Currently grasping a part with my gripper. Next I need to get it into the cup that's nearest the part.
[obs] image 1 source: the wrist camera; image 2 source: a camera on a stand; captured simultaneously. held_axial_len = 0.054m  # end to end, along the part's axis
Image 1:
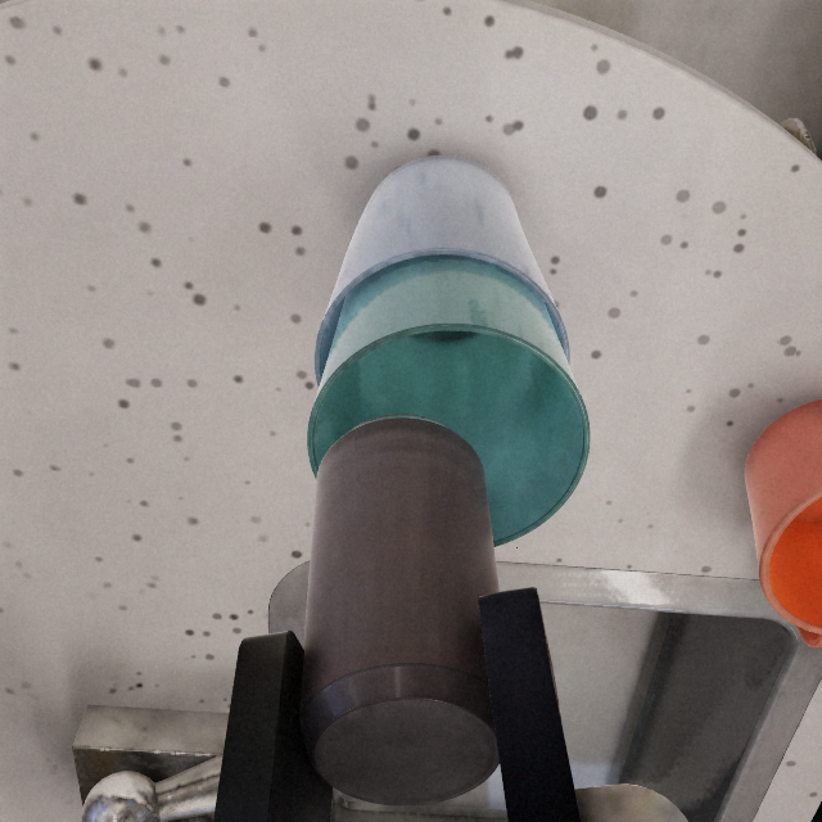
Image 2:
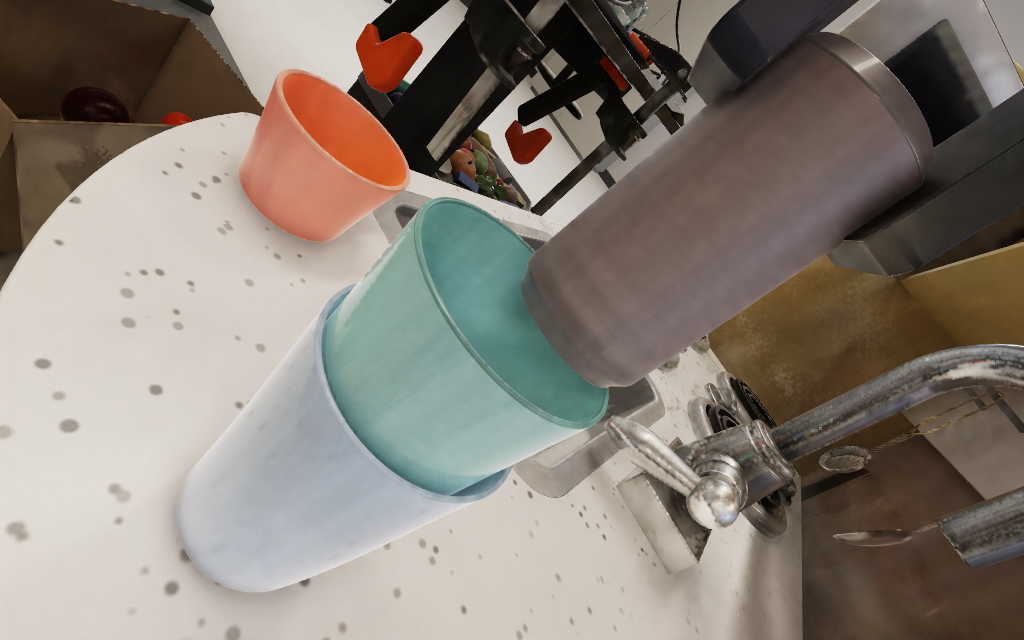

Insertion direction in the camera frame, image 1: [0.01, -0.56, 0.83]
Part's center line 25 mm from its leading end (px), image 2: (688, 237)
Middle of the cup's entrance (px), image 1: (448, 447)
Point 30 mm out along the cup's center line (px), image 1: (451, 570)
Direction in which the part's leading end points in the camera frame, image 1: [-0.02, -0.62, 0.79]
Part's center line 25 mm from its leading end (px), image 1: (403, 581)
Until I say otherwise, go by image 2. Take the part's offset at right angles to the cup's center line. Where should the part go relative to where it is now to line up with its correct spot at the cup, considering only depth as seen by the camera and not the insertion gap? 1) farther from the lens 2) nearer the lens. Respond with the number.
2
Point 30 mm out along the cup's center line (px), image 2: (665, 193)
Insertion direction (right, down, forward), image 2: [-0.72, 0.56, 0.42]
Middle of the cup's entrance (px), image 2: (522, 305)
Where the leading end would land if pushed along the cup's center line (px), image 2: (550, 341)
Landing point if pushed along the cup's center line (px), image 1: (401, 456)
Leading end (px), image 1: (400, 468)
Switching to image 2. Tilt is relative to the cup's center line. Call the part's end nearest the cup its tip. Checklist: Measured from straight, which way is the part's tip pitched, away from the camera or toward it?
The tip is pitched 4° toward the camera.
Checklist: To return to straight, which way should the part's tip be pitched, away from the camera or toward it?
The tip should be pitched 4° away from the camera.
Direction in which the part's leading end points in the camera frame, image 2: [-0.73, 0.59, 0.35]
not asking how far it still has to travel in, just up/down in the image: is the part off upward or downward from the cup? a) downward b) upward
a
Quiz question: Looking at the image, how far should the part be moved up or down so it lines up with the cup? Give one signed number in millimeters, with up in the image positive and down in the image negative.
+8.2 mm
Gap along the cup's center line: 3.6 mm
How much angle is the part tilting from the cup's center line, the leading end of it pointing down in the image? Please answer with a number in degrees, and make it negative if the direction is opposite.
1
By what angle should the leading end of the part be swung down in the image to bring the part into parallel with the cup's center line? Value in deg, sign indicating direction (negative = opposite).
-1
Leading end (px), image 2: (566, 330)
